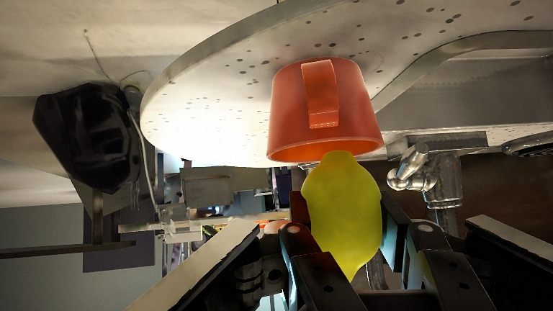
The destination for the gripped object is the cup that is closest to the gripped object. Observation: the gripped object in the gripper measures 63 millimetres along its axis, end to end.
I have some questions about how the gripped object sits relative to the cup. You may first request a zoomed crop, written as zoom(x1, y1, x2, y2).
zoom(220, 41, 490, 311)
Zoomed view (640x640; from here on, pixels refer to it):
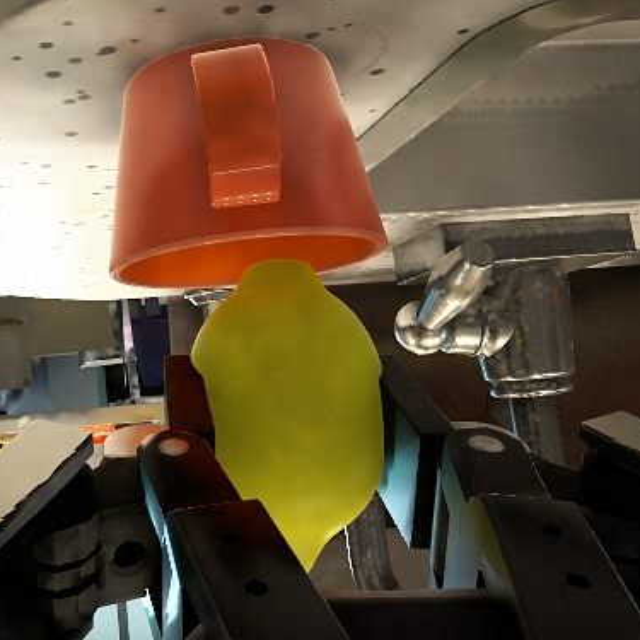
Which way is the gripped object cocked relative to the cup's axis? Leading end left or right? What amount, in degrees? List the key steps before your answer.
Leading end at [278, 261]
50 mm back along its center line: [289, 512]
If it were straight, that would be at [308, 510]
The difference has a component of 19.4 px left
At about 5.24 px/mm, that's 19.4 / 5.24 = 3.7 mm
Its rear end leans asin(3.7 / 50) = 4° that way, so its leading end points right
=> 4 degrees right
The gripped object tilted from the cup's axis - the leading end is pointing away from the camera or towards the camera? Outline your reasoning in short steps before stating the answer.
If it were straight, the gripped object would be seen about 80° from end-on
It's seen about 75° from end-on
Its rear end leans 80 - 75 = 5° towards the camera, so its leading end points away from the camera
=> Away
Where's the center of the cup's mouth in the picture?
[246, 265]
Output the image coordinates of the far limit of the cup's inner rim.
[250, 284]
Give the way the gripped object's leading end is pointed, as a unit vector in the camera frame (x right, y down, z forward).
[0.01, -0.97, 0.26]
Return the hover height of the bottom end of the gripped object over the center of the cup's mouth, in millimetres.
0.4
